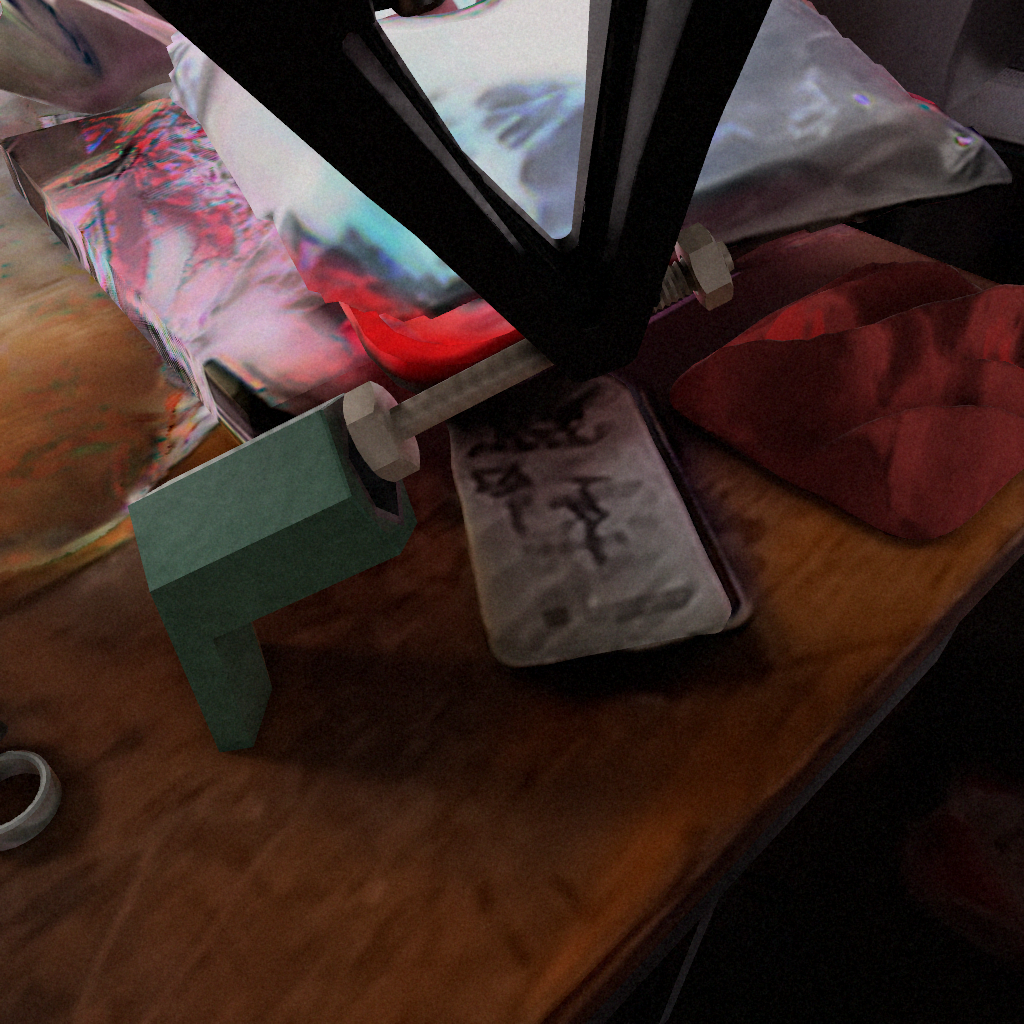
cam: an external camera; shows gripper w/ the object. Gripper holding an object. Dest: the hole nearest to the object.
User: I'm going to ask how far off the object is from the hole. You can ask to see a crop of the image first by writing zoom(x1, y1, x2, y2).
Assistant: zoom(230, 240, 620, 630)
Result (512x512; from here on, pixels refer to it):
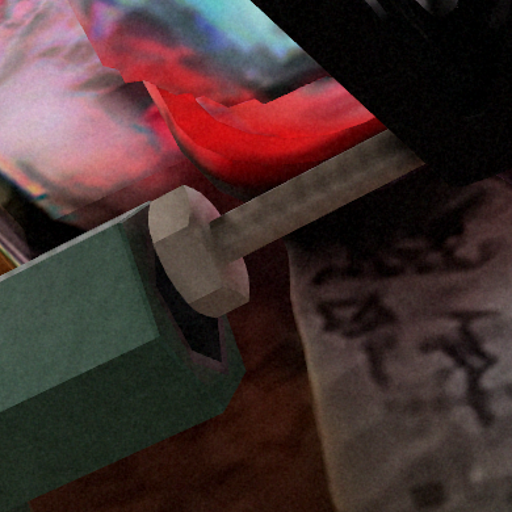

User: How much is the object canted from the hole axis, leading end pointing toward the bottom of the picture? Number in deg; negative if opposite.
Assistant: 1

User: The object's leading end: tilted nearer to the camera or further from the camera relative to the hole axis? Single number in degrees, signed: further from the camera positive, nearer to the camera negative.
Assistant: -1
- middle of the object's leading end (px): [178, 263]
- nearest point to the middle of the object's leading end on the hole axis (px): [200, 296]
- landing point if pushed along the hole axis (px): [166, 269]

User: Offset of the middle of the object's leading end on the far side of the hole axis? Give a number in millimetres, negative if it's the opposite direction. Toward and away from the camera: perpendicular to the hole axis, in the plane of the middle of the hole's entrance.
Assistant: -2.2
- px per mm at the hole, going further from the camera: 2.4
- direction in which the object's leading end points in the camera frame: [-0.89, 0.43, 0.18]
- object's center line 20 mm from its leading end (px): [315, 193]
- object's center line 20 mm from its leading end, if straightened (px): [316, 196]
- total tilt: 2°
